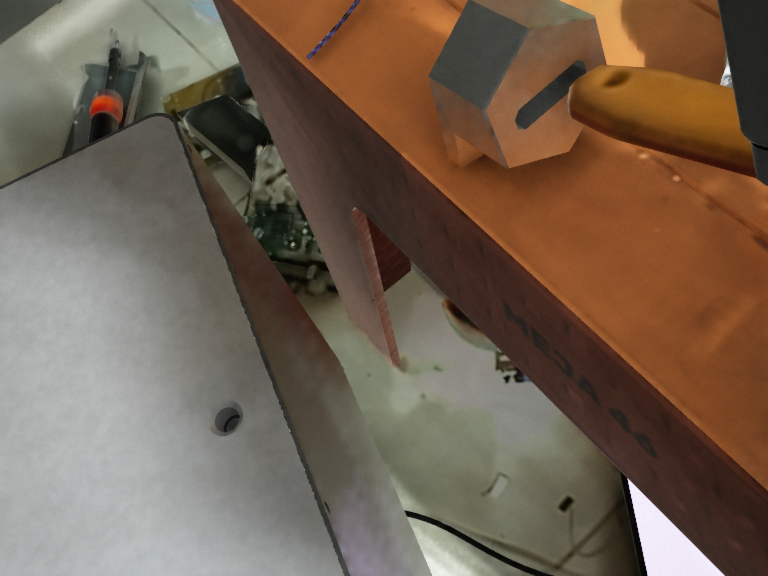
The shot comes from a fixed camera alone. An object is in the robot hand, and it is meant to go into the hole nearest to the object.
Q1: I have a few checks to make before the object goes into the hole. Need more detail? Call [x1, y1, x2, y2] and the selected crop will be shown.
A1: [408, 0, 768, 360]
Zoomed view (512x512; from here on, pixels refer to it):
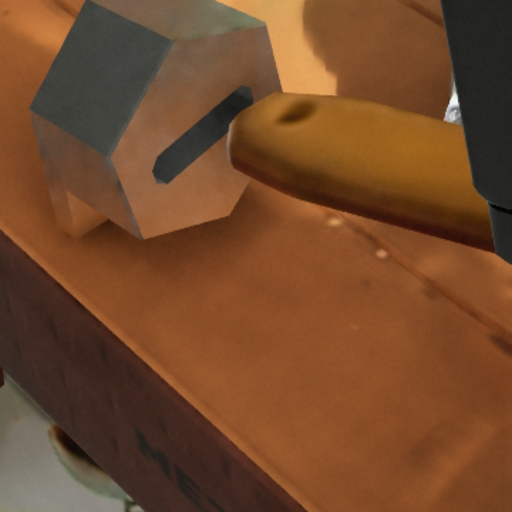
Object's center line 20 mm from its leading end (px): [326, 145]
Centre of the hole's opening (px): [203, 135]
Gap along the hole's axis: 6.6 mm
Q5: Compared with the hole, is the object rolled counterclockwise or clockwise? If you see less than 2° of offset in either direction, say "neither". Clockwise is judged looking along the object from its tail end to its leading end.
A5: Clockwise
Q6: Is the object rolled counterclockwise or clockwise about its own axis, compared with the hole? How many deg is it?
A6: 10° clockwise
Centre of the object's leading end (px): [241, 118]
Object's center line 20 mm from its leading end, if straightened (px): [315, 156]
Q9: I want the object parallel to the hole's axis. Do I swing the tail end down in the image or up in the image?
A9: Down
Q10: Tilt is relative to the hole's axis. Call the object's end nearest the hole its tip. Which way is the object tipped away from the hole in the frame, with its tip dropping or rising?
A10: dropping
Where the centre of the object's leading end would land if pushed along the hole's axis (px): [218, 106]
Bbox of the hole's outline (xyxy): [153, 85, 253, 184]
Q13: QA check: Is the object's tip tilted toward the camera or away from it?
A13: The tip is tilted 4° toward the camera.
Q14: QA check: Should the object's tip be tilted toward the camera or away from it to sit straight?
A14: The tip should be tilted 4° away from the camera.
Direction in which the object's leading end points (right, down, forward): [-0.64, -0.41, 0.65]
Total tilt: 9°
